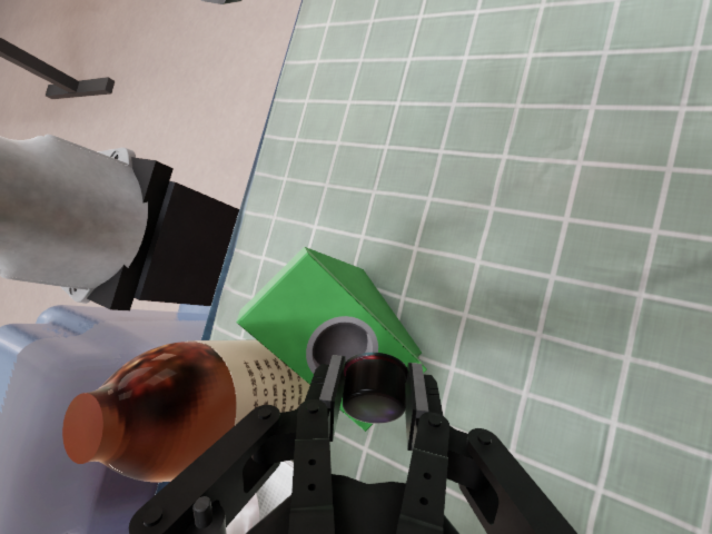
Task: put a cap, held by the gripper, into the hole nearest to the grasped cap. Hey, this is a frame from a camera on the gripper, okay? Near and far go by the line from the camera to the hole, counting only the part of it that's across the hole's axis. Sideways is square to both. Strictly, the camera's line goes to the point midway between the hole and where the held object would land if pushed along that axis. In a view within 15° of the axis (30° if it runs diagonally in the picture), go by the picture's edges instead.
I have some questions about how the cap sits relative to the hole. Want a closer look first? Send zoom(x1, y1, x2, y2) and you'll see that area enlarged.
zoom(270, 270, 440, 440)
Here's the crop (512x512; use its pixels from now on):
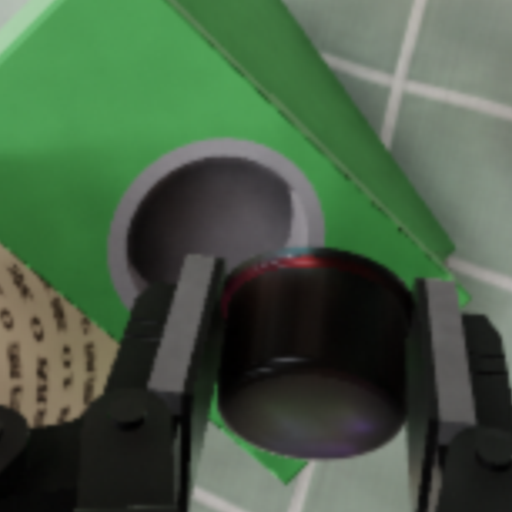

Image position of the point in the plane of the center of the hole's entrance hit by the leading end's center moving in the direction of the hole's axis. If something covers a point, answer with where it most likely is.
(282, 242)

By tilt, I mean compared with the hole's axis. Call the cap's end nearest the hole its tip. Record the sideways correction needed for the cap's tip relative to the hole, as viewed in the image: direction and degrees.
Left, 26°

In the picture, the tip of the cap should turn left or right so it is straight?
left

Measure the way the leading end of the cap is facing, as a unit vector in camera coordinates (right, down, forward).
[0.09, -0.66, 0.75]

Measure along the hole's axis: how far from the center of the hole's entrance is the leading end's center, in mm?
26.6 mm

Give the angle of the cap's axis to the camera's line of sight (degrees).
57°

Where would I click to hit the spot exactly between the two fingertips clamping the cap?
(314, 334)

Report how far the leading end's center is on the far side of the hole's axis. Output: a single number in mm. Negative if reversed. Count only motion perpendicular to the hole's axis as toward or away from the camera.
5.8

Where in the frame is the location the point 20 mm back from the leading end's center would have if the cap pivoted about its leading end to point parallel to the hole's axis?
(349, 362)

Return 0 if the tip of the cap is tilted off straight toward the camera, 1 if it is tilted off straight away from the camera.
0

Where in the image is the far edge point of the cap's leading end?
(356, 354)

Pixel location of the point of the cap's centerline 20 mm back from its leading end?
(310, 413)

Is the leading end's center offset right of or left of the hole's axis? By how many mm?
right, 11.2 mm

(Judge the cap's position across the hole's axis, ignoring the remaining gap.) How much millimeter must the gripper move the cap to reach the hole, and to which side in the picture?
11.2 mm to the left

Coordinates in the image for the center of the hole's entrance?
(218, 244)

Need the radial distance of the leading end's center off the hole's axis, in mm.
12.7 mm
